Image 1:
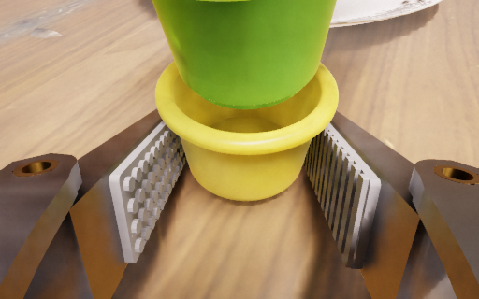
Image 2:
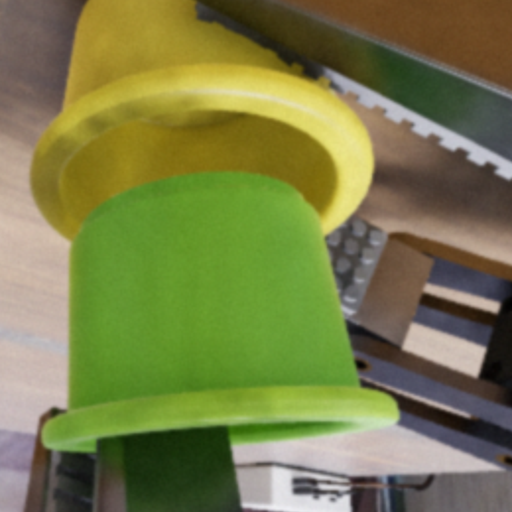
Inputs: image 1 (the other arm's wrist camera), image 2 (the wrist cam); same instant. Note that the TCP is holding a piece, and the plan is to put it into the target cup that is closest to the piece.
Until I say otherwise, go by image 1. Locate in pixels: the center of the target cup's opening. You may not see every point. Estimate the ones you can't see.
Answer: (246, 79)
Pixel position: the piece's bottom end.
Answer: (248, 64)
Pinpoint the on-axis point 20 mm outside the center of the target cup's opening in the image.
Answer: (247, 10)
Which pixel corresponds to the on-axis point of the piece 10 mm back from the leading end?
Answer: (246, 33)
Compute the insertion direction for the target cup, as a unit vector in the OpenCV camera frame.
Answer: [0.00, 0.68, 0.73]
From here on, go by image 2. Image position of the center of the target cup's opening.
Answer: (191, 204)
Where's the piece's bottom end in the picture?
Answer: (188, 228)
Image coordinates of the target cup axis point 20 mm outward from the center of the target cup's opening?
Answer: (190, 316)
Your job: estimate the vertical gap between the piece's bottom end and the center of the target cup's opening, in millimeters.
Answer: 4.7
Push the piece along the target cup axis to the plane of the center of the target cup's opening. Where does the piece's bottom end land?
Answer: (188, 202)
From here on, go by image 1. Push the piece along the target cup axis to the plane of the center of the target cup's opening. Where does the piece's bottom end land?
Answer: (247, 78)
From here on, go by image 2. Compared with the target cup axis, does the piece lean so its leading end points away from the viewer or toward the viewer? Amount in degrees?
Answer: 5° toward
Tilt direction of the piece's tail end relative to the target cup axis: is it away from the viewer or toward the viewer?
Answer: Away
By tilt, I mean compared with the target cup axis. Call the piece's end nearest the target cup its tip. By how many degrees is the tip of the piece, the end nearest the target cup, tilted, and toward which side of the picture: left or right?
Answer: 6° to the left
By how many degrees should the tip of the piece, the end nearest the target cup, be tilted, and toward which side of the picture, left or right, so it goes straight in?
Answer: 6° to the right
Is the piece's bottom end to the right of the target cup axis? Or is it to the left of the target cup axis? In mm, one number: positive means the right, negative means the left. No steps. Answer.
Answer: -0.5
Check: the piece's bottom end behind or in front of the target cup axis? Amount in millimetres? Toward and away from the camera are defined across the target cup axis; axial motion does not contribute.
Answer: 0.6 mm in front
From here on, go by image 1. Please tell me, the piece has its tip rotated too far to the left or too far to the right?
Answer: Too far to the right.
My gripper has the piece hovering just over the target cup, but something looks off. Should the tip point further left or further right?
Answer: Further left.
